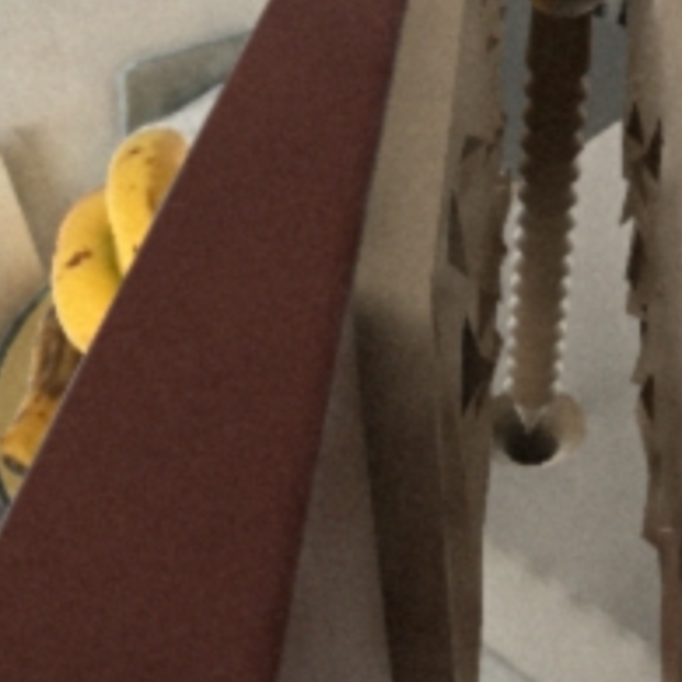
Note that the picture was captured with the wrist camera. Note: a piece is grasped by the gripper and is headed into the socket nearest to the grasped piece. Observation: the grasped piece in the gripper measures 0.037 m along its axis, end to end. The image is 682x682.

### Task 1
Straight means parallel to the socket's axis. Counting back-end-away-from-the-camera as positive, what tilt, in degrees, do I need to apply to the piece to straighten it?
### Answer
2 degrees
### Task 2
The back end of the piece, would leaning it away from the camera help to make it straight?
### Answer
Yes
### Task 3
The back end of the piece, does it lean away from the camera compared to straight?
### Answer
No
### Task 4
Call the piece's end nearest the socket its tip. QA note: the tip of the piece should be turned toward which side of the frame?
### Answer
Right
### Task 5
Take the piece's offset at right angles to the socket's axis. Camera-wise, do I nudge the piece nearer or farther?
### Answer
farther
